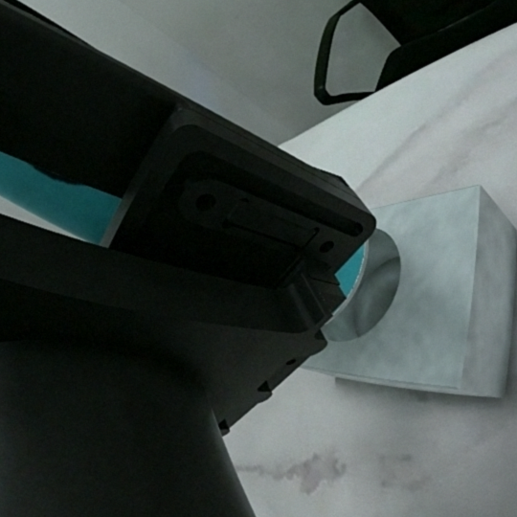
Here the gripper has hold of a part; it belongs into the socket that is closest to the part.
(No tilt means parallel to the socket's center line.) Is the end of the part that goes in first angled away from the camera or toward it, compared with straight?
toward
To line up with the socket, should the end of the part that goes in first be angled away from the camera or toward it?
away
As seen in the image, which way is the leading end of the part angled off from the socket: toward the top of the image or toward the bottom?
top
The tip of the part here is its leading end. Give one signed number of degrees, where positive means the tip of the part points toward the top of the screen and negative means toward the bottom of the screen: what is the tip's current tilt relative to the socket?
2.3
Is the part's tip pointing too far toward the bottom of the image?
No
